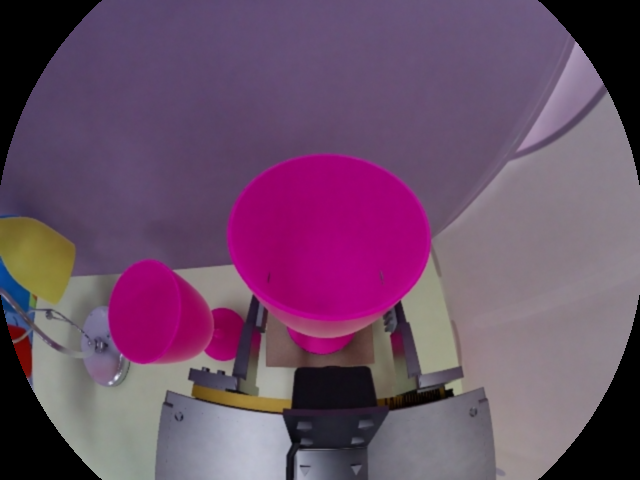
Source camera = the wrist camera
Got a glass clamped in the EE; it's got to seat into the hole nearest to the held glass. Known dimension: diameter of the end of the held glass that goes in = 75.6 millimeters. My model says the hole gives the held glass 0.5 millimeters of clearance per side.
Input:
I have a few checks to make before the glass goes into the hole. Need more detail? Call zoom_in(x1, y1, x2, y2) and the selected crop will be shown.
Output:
zoom_in(240, 150, 460, 370)
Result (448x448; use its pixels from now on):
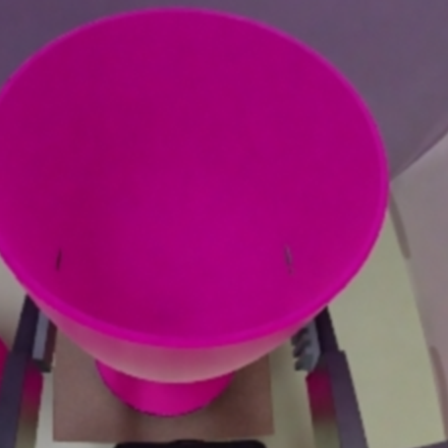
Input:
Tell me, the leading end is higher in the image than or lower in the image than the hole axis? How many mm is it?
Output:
higher, 0.1 mm
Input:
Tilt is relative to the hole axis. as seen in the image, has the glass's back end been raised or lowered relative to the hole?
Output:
it's been raised.
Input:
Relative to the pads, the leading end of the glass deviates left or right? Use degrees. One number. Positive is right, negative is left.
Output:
0
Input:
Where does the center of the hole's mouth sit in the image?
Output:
(166, 344)
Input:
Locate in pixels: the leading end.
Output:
(167, 343)
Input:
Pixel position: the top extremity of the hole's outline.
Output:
(166, 275)
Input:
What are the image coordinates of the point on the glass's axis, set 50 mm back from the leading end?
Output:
(169, 316)
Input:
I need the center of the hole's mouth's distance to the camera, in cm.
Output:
24.3 cm
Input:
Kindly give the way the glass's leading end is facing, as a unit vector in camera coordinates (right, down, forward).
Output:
[-0.01, 0.55, 0.84]
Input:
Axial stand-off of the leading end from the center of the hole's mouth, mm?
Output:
Unclear when looking along the axis: roughly 0 to 8 mm. A side view would help.
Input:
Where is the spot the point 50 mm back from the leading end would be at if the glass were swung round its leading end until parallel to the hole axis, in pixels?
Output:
(169, 326)
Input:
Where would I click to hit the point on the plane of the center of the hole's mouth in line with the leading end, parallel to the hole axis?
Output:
(167, 344)
